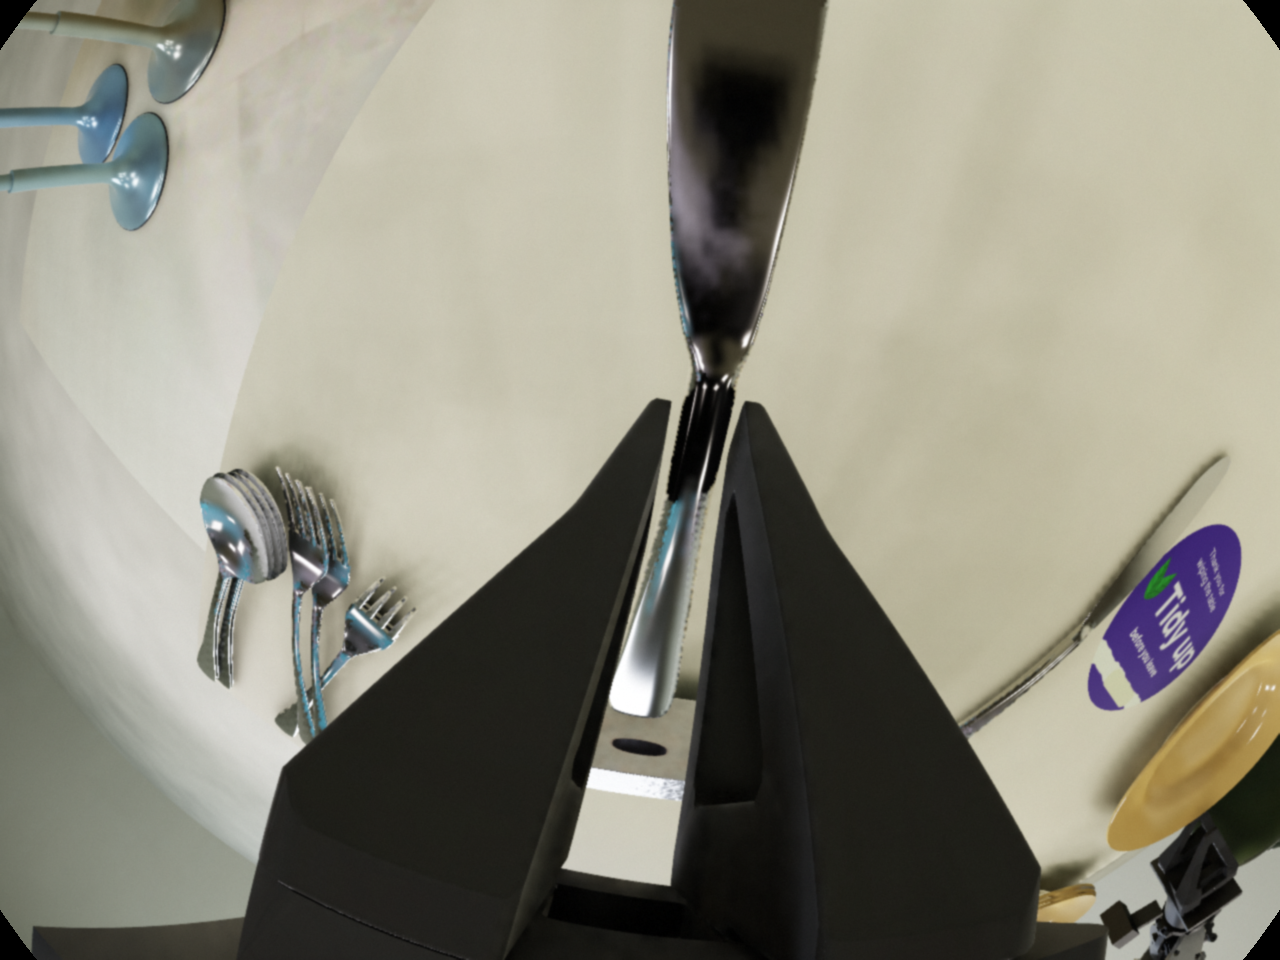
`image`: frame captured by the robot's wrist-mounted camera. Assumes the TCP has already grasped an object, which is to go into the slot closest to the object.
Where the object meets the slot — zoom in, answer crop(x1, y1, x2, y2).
crop(510, 560, 760, 810)
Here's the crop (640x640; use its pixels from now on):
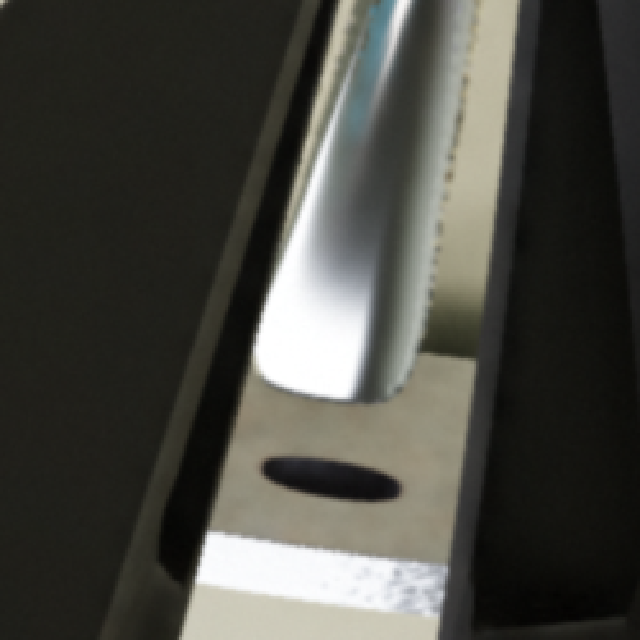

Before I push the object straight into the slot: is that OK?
Not yet. Move the object 4 mm right and 3 mm away from the camera. Then push it straight in.
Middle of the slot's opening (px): (331, 479)
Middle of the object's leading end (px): (322, 395)
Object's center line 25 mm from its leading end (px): (347, 293)
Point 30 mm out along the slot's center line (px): (358, 390)
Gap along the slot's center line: 32 mm
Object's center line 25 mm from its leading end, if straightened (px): (347, 295)
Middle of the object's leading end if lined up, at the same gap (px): (360, 382)
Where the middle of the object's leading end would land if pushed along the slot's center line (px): (298, 490)
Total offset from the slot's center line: 5 mm
